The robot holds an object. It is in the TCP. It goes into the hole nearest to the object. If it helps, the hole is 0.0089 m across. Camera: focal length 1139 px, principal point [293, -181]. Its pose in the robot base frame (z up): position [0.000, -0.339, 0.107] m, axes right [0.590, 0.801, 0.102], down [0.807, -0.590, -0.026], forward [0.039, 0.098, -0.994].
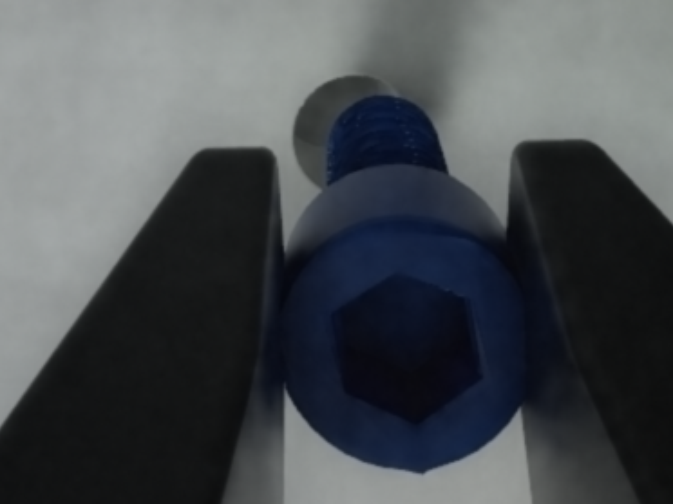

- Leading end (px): [383, 147]
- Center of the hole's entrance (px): [353, 135]
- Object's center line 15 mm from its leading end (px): [392, 230]
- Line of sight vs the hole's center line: 17°
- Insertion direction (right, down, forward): [-0.10, 0.03, 0.99]
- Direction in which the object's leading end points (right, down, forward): [0.04, -0.05, 1.00]
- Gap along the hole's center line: 3.3 mm
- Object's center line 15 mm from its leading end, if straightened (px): [428, 212]
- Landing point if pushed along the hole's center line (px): [375, 136]
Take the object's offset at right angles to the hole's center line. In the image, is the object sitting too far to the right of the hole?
Yes
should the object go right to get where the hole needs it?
no
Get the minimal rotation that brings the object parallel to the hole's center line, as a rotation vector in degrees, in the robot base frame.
[-9, 2, 0]
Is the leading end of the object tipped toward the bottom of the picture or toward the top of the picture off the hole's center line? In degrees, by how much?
4° up
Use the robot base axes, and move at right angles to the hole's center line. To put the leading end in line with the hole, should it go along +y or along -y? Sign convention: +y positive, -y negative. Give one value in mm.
-1.3
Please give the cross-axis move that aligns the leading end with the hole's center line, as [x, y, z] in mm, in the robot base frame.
[-1.1, -1.3, 0.0]
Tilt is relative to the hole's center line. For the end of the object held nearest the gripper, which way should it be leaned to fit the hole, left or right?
right
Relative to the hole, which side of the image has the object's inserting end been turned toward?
Right
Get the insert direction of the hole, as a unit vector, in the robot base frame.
[0.00, 0.00, -1.00]
